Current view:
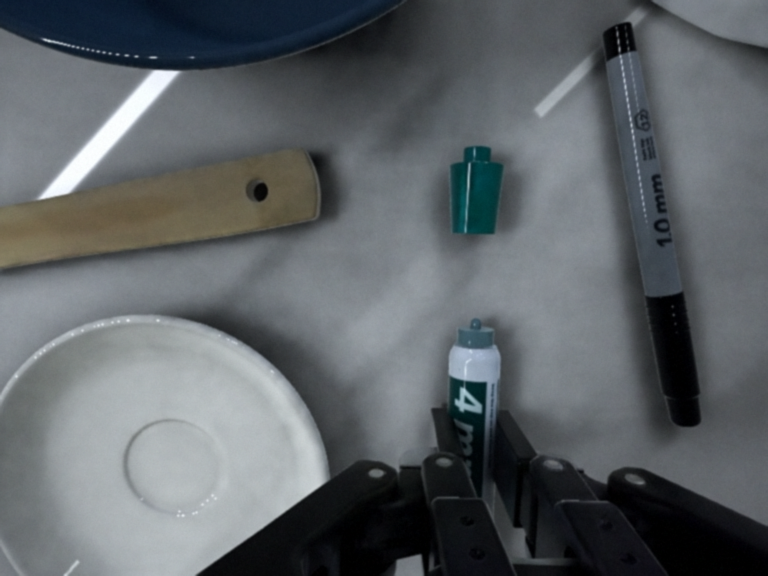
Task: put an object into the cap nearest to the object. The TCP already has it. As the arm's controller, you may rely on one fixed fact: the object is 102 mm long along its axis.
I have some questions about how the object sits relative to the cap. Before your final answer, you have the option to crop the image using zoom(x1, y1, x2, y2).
zoom(340, 160, 620, 440)
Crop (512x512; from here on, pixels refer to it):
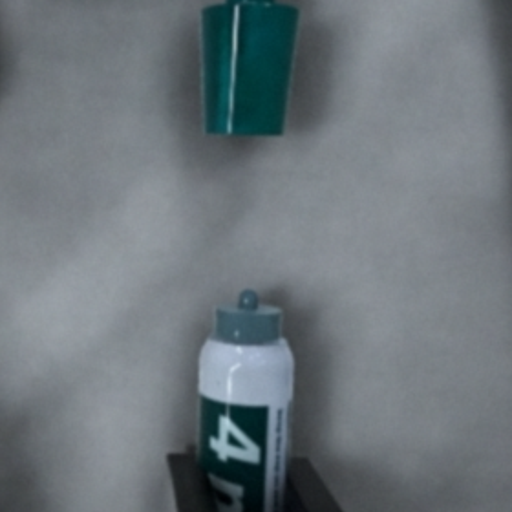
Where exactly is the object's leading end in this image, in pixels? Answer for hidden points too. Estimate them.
[248, 289]
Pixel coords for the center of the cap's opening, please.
[243, 134]
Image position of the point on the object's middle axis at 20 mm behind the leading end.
[244, 392]
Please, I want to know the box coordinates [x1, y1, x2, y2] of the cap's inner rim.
[207, 134, 280, 135]
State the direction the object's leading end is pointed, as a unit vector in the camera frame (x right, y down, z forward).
[0.02, -1.00, -0.08]
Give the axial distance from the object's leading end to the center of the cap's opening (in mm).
29
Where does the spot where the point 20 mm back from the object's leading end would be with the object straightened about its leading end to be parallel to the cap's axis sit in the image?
[243, 391]
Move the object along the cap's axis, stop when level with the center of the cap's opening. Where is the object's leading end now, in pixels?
[257, 135]
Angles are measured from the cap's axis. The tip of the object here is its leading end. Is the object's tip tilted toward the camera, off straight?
No.
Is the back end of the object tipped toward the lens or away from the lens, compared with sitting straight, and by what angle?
Toward the lens, 3°
